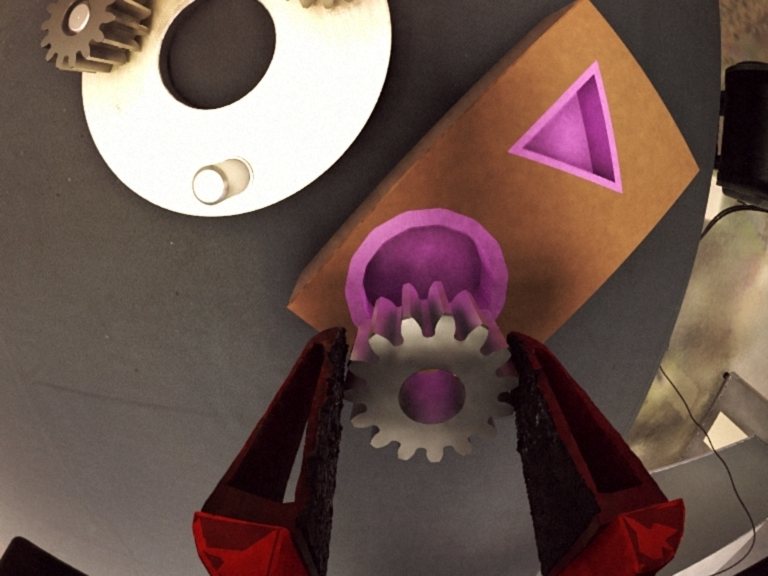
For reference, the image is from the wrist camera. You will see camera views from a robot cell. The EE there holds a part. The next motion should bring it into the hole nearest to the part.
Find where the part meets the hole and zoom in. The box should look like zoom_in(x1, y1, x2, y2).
zoom_in(290, 180, 560, 450)
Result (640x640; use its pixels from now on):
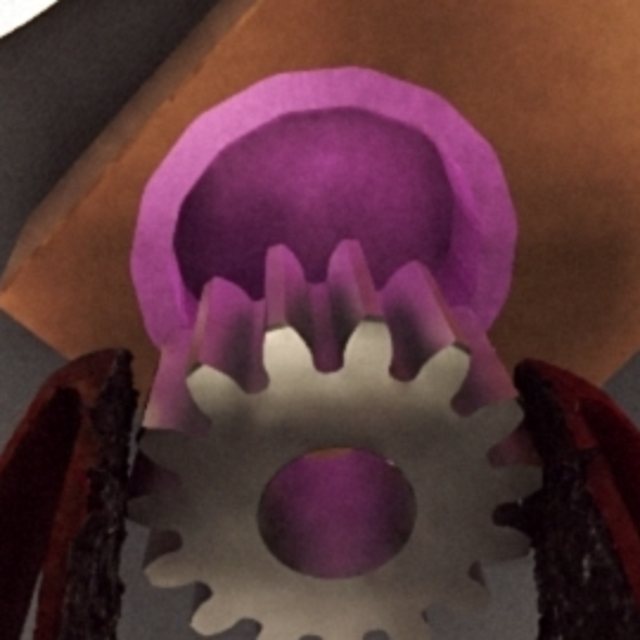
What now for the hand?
Swing the part's tail end 3° to the right and 7° further from the camera, pivoting on its leading end. Move the part 6.5 mm to the right and 6.6 mm nearer to the camera. Then push it straight in.
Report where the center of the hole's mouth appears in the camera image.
[329, 262]
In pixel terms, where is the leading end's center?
[324, 403]
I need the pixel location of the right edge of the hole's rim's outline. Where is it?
[479, 212]
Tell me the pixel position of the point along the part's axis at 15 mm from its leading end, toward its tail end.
[331, 464]
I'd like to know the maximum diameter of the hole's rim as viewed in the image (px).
316
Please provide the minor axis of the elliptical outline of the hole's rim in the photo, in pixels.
288
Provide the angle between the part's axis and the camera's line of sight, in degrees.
27
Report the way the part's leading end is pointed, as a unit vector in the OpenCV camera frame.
[0.05, -0.29, 0.96]
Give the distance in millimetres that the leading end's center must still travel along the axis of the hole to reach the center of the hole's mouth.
24.4 mm
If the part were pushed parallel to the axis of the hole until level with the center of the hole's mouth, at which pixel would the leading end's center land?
[300, 315]
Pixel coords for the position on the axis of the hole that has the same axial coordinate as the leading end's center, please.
[361, 342]
